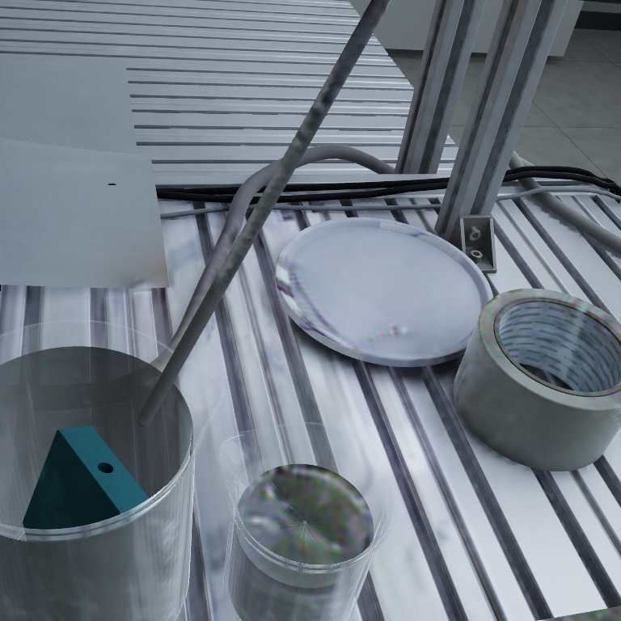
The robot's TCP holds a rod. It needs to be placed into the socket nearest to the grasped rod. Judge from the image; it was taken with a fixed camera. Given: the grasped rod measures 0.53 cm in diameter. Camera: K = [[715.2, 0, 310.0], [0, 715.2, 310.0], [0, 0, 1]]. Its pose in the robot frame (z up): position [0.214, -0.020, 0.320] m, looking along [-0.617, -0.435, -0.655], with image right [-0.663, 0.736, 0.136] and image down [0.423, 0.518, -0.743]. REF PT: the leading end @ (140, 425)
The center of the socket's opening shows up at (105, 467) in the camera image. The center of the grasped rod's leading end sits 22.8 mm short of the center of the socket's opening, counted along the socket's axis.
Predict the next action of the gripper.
Swing the rod's rear end 6 degrees left, pivoting on its leading end. Move the rod 0.006 m left and 0.001 m to the near side. Then guide it straight in.
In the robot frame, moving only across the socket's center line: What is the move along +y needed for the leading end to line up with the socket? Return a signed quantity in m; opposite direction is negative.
-0.004
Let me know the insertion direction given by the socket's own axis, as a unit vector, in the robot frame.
[0.44, 0.00, -0.90]
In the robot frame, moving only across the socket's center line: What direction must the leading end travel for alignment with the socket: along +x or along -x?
+x
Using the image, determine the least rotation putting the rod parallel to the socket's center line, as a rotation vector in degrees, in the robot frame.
[5, 2, 2]
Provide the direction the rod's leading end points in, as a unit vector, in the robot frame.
[0.47, -0.10, -0.88]
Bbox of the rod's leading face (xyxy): [134, 420, 146, 429]
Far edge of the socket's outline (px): (107, 463)
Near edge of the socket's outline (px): (103, 472)
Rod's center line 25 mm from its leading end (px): (169, 374)
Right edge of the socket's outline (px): (113, 470)
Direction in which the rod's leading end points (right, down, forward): [-0.50, 0.80, 0.33]
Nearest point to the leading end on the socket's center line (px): (125, 420)
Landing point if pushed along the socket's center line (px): (121, 472)
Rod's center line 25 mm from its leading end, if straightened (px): (163, 370)
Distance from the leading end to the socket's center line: 0.006 m
